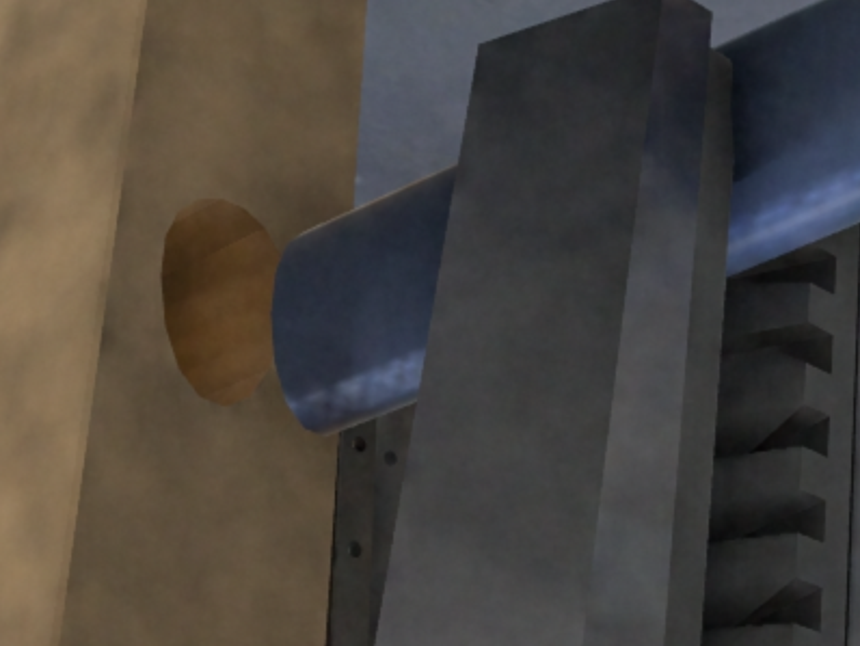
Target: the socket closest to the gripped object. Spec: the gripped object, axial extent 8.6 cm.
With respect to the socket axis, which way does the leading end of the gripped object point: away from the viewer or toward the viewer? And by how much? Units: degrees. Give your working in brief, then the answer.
If it were straight, the gripped object would be seen about 46° from end-on
It's seen about 45° from end-on
Its tail end leans 46 - 45 = 1° toward the viewer, so its leading end points away from the viewer
Final answer: 1° away
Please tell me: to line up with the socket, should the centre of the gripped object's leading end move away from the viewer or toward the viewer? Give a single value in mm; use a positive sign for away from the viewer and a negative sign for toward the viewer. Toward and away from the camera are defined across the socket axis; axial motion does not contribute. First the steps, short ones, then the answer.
Leading end at [315, 335], socket at [222, 299]
Gap along the axis ≈ 10.8 mm
Pushed straight in, it lands at [196, 386]
Its miss has a component of 57.5 px toward the viewer
Scale that way ≈ 12.07 px/mm
Offset = 57.5 / 12.07 = 4.8 mm
Final answer: +4.8
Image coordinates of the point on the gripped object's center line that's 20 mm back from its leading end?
[567, 230]
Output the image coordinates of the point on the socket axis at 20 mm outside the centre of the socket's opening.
[446, 196]
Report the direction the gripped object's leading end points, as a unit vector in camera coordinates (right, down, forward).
[-0.73, 0.38, 0.56]
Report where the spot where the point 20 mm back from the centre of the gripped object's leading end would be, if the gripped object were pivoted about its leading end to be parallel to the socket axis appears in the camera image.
[569, 226]
